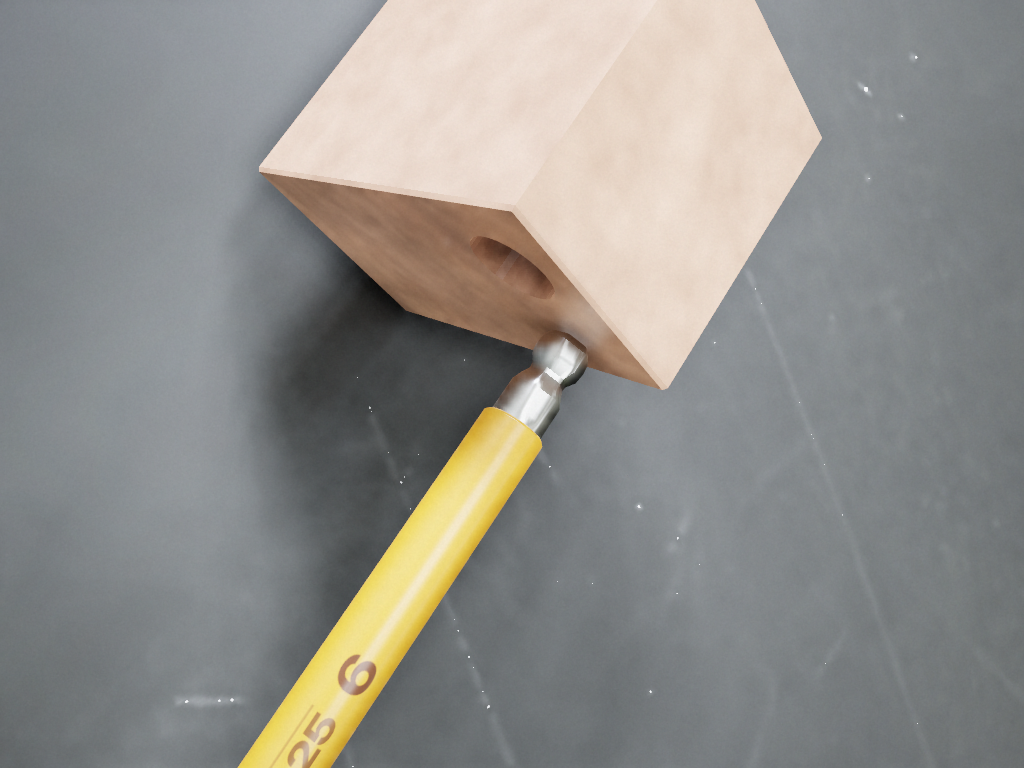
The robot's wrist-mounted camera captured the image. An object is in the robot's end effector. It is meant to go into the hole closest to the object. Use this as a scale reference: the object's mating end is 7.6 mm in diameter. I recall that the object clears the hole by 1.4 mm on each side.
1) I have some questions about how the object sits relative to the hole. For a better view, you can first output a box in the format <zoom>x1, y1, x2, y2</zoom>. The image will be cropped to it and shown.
<zoom>290, 190, 750, 650</zoom>
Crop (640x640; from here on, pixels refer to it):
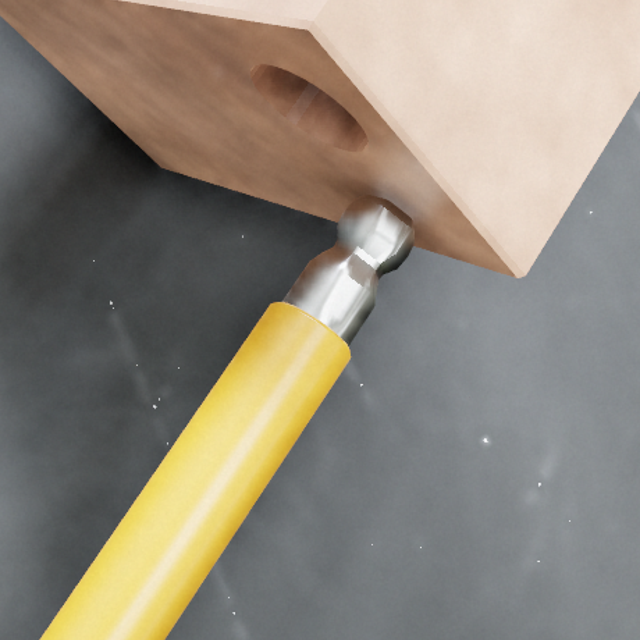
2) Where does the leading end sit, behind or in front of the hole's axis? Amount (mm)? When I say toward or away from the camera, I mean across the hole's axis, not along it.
8 mm behind
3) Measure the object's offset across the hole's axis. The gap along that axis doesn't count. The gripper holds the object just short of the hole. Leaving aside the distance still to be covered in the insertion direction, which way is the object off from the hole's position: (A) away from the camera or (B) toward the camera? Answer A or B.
A
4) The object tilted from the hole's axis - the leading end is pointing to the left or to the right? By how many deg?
1.1° right
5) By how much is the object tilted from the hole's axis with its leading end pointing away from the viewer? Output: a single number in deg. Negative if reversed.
2.1
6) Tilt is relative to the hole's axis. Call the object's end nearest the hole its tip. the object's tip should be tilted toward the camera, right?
yes
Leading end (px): (391, 211)
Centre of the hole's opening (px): (309, 109)
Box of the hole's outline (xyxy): [250, 64, 368, 152]
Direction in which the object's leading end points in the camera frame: [0.55, -0.80, 0.25]
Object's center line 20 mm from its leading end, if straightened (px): (256, 419)
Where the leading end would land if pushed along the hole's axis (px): (395, 205)
